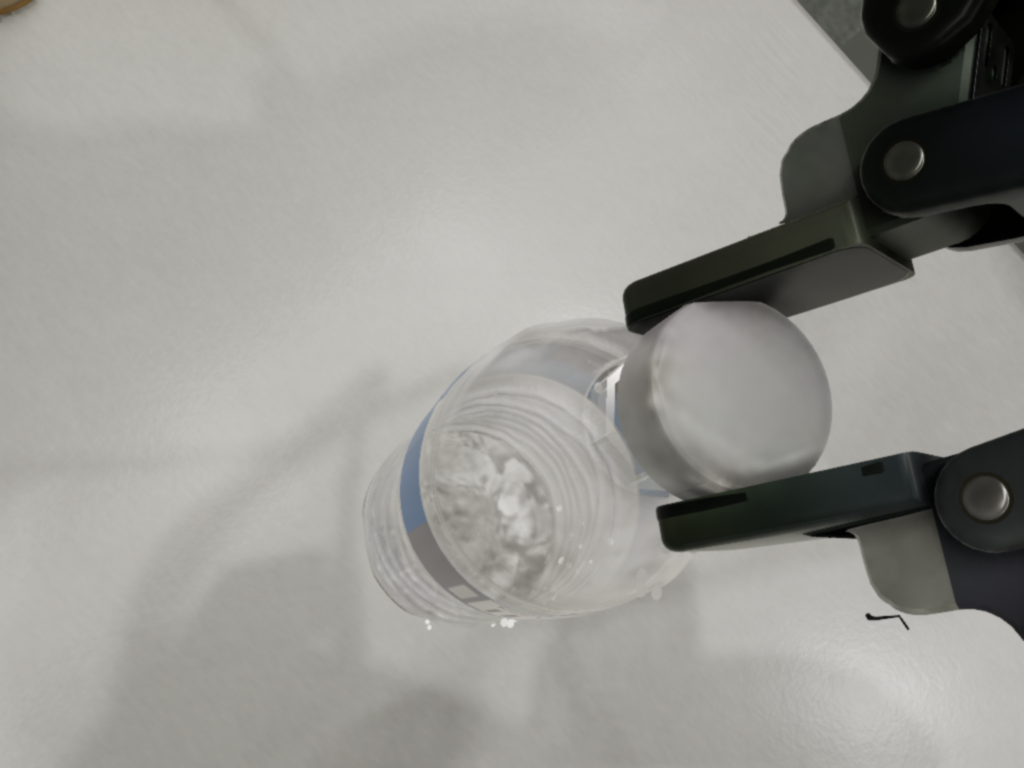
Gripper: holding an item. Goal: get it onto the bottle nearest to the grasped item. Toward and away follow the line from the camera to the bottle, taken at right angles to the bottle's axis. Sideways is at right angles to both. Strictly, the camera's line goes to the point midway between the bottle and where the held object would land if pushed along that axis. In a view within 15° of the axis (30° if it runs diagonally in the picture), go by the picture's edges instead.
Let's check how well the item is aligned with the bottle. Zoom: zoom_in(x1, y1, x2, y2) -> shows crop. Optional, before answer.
zoom_in(500, 270, 820, 590)
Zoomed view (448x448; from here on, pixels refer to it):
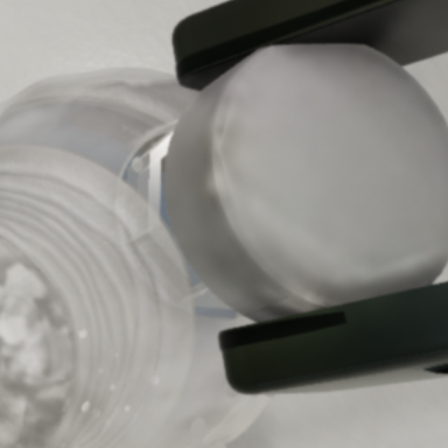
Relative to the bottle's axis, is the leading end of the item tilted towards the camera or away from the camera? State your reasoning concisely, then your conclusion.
If it were straight, the item would be seen about 28° from end-on
It's seen about 33° from end-on
Its tail end leans 33 - 28 = 5° away from the camera, so its leading end points towards the camera
=> towards
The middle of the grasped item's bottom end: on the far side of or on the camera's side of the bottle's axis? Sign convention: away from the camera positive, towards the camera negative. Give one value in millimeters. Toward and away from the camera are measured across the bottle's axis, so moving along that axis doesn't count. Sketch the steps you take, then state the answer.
Leading end at (285, 198), bottle at (241, 201)
Gap along the axis ≈ 11.6 mm
Pushed straight on, it lands at (242, 219)
Its miss has a component of 7.4 px towards the camera
Scale that way ≈ 7.81 px/mm
Offset = 7.4 / 7.81 = 0.9 mm
=> -0.9
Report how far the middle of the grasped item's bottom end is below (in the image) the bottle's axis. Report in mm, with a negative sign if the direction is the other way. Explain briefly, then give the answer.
Leading end at (285, 198), bottle at (241, 201)
Gap along the axis ≈ 11.6 mm
Pushed straight on, it lands at (242, 219)
Its miss has a component of 16.5 px down in the image
Scale that way ≈ 8.67 px/mm
Offset = 16.5 / 8.67 = 1.9 mm
=> 1.9
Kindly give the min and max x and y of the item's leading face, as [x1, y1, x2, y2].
[160, 69, 403, 335]
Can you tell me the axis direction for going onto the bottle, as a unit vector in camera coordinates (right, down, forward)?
[-0.24, 0.24, 0.94]
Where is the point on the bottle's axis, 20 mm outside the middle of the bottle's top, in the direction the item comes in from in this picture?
(318, 161)
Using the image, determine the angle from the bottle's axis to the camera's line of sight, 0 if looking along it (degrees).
26°
